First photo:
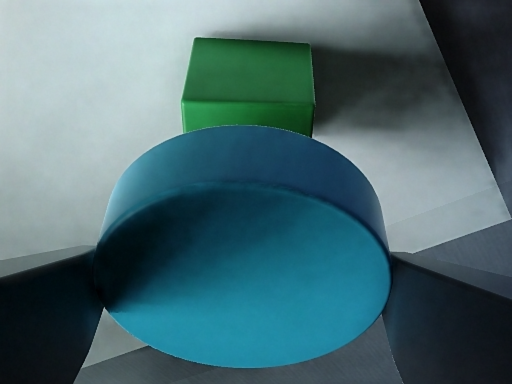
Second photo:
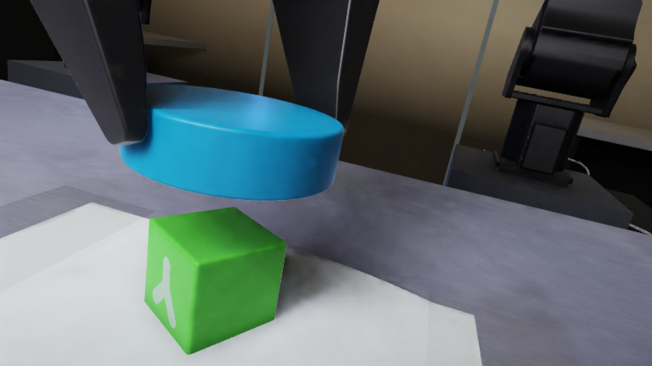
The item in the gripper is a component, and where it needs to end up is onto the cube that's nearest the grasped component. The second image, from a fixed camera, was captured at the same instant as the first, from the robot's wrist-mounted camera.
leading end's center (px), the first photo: (245, 231)
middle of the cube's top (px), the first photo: (247, 155)
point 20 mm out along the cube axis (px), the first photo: (243, 224)
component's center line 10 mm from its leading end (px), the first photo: (243, 272)
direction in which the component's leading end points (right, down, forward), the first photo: [0.02, -0.69, 0.72]
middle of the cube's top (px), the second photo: (218, 230)
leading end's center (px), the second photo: (232, 162)
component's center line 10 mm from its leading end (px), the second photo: (237, 123)
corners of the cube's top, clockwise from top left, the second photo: (147, 217), (235, 205), (289, 242), (196, 264)
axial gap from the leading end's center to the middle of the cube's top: 0.0197 m
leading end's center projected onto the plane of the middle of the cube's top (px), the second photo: (224, 233)
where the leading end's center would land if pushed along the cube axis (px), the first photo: (248, 164)

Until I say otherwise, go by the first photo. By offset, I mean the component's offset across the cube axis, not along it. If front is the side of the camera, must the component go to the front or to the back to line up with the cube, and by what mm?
To the front, 2.3 mm.

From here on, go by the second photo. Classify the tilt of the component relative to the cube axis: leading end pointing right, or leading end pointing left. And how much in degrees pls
left, 1°
